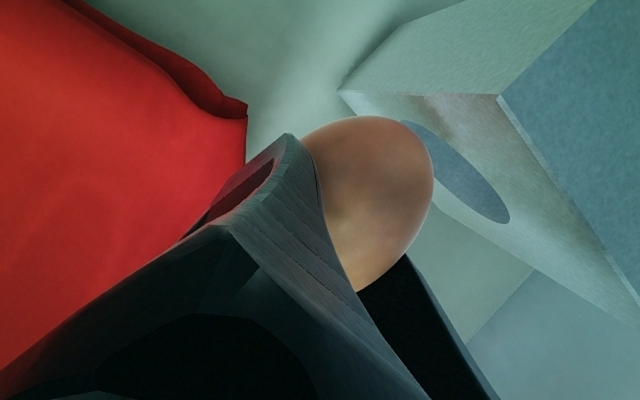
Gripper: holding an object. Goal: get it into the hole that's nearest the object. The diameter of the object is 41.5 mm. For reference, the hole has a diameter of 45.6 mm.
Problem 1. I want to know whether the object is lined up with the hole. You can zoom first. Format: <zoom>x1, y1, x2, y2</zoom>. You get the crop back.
<zoom>300, 0, 620, 320</zoom>
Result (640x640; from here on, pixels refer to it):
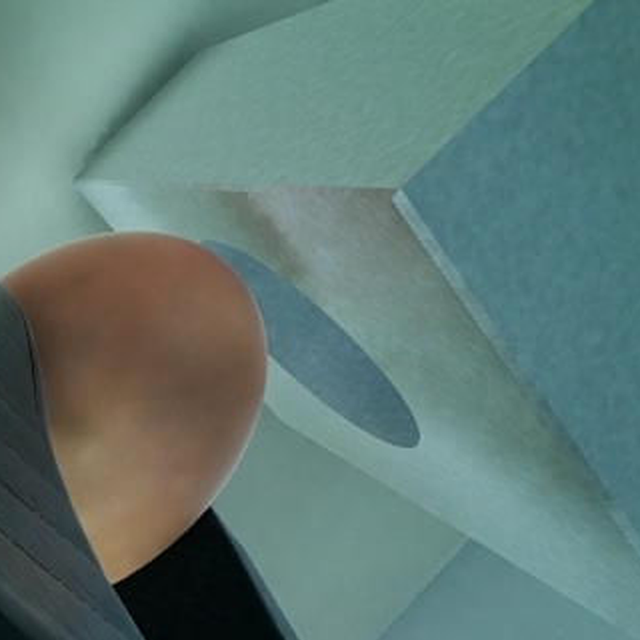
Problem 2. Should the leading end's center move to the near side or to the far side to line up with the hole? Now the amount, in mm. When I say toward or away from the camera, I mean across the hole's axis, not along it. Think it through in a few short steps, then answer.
Leading end at (231, 271), hole at (300, 345)
Gap along the axis ≈ 4.4 mm
Pushed straight in, it lands at (256, 247)
Its miss has a component of 40.5 px to the near side
Scale that way ≈ 1.78 px/mm
Offset = 40.5 / 1.78 = 22.8 mm
Answer: Far side, 22.8 mm
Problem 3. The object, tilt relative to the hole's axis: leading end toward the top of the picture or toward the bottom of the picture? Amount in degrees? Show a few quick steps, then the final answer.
Leading end at (231, 271)
30 mm back along its center line: (63, 427)
If it were straight, that would be at (67, 432)
The difference has a component of 5.7 px toward the top of the picture
At about 7.53 px/mm, that's 5.7 / 7.53 = 0.8 mm
Its rear end leans asin(0.8 / 30) = 2° that way, so its leading end points toward the bottom of the picture
Answer: Down, 2 degrees
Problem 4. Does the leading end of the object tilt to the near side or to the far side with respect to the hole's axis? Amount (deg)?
0 degrees
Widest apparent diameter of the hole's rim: 296 px
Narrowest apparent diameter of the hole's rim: 69 px
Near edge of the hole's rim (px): (337, 324)
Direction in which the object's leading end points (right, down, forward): [0.73, -0.68, -0.07]
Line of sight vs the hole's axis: 77 degrees
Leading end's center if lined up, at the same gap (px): (279, 365)
